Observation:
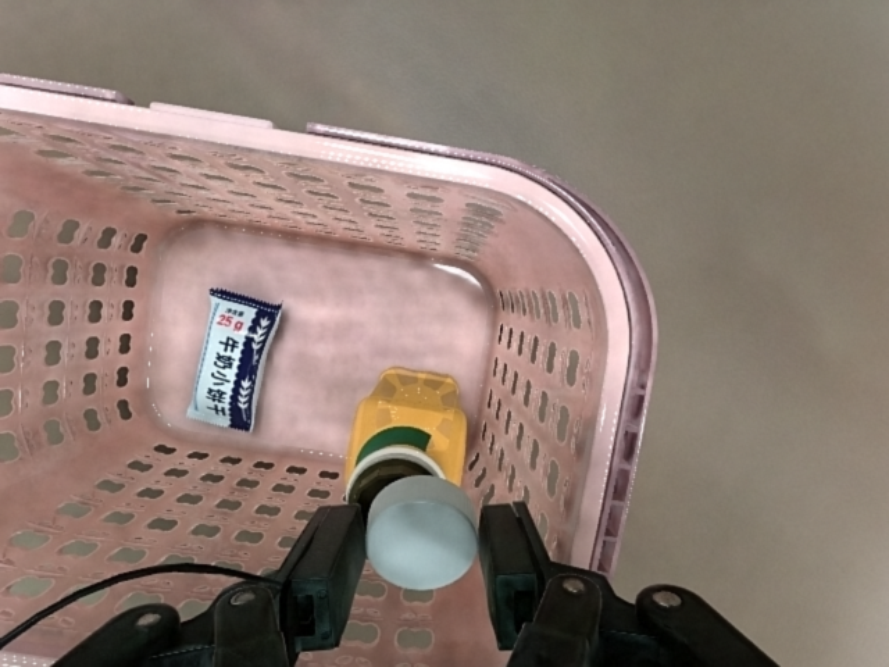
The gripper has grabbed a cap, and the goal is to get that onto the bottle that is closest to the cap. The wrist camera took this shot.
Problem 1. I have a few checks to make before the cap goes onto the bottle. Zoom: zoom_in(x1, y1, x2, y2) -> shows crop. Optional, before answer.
zoom_in(310, 390, 570, 650)
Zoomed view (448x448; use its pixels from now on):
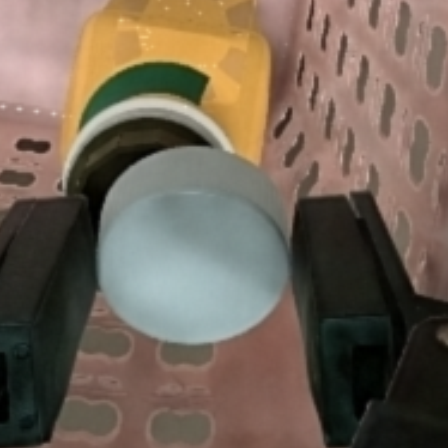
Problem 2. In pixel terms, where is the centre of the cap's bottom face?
x=194, y=224
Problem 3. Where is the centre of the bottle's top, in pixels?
x=145, y=216
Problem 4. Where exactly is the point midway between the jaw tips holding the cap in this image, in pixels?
x=195, y=236
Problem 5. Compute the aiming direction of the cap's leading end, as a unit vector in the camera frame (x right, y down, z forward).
[-0.02, -0.31, 0.95]
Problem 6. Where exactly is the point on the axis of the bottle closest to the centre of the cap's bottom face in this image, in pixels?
x=142, y=230
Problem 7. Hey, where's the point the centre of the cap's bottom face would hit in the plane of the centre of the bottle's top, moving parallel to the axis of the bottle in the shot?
x=195, y=211
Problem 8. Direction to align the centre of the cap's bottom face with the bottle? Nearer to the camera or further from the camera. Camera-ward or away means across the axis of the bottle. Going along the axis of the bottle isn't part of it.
Further
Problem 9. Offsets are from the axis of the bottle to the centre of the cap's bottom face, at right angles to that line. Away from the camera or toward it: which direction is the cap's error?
Toward the camera.
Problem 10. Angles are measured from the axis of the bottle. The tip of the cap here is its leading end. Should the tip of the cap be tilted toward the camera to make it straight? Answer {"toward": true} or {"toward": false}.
{"toward": false}
